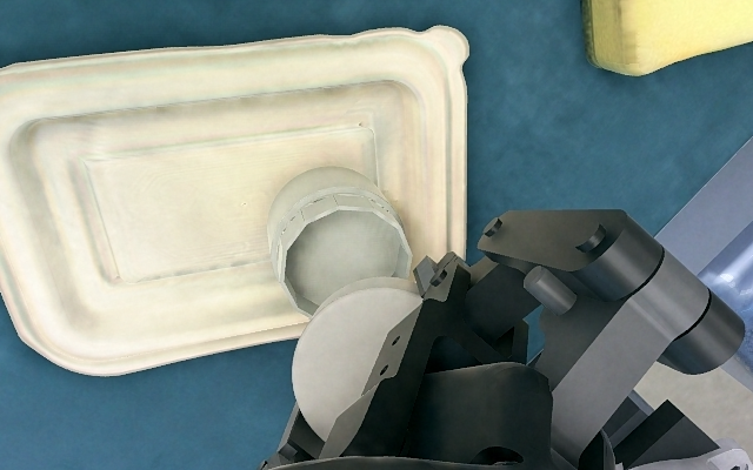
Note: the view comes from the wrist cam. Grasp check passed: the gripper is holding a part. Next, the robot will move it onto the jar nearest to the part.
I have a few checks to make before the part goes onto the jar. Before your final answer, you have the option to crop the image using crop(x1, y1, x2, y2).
crop(150, 80, 540, 470)
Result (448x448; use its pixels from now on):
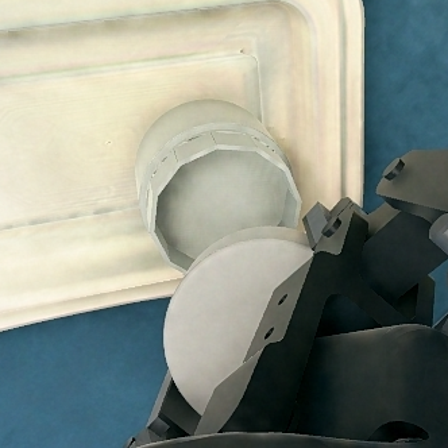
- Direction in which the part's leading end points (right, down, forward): [0.06, -0.13, 0.99]

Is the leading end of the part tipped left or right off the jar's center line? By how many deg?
Right, 10°

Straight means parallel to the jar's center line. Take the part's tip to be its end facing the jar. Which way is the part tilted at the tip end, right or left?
Right

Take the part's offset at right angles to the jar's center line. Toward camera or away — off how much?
19.5 mm away from the camera.

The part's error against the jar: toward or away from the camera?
Away

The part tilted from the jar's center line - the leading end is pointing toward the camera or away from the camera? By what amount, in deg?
Away, 20°

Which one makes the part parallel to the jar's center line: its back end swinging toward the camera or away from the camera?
Away
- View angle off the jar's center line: 28°
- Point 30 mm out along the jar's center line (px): (247, 266)
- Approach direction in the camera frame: [-0.22, -0.38, 0.90]
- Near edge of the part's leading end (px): (240, 229)
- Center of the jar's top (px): (227, 217)
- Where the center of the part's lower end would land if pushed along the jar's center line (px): (248, 266)
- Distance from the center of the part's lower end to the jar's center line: 19.5 mm
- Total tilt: 22°
